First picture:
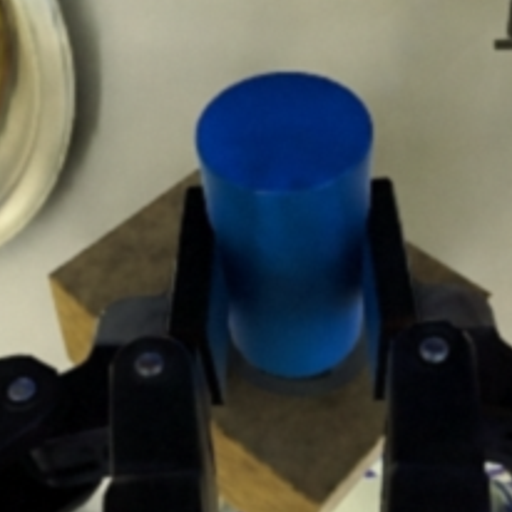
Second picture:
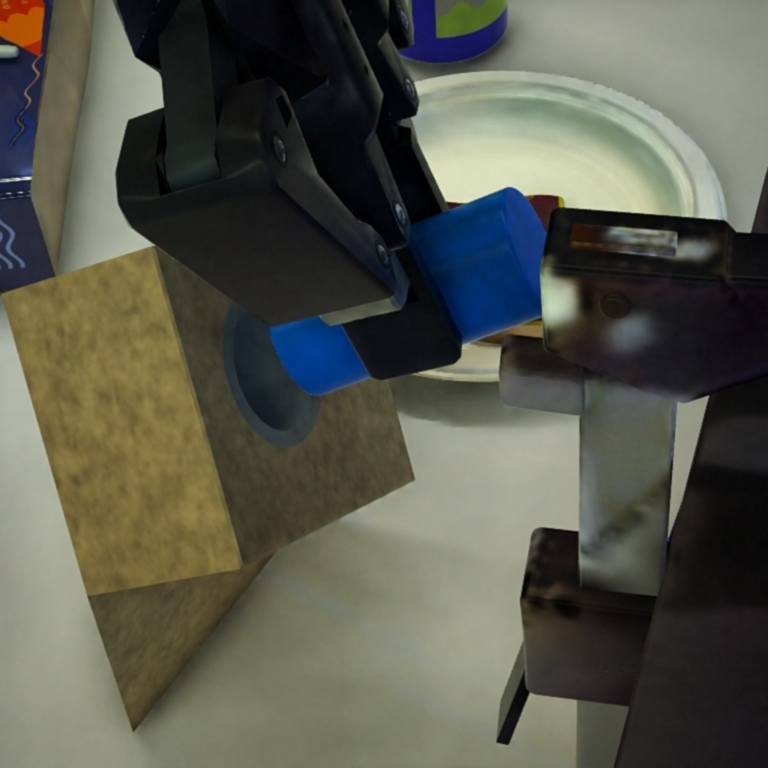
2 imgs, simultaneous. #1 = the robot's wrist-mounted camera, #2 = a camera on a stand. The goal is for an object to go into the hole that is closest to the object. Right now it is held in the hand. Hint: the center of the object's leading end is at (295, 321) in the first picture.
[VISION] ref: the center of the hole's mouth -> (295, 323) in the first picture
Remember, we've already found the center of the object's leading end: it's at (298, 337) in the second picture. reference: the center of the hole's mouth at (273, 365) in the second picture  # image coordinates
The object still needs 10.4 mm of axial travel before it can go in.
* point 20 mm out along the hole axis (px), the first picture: (306, 277)
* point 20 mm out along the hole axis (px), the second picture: (344, 347)
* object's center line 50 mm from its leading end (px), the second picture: (492, 264)
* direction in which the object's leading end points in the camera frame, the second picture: [-0.87, 0.31, 0.39]
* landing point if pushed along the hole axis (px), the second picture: (262, 346)
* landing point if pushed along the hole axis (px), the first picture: (290, 343)
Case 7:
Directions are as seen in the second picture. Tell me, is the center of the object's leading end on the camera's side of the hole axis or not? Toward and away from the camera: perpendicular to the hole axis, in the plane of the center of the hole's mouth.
yes
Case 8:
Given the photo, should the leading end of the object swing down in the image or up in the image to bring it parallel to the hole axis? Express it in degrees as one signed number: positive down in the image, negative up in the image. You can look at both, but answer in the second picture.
-5
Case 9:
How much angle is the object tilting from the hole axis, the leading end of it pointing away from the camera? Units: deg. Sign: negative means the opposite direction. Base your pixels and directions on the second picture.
-7
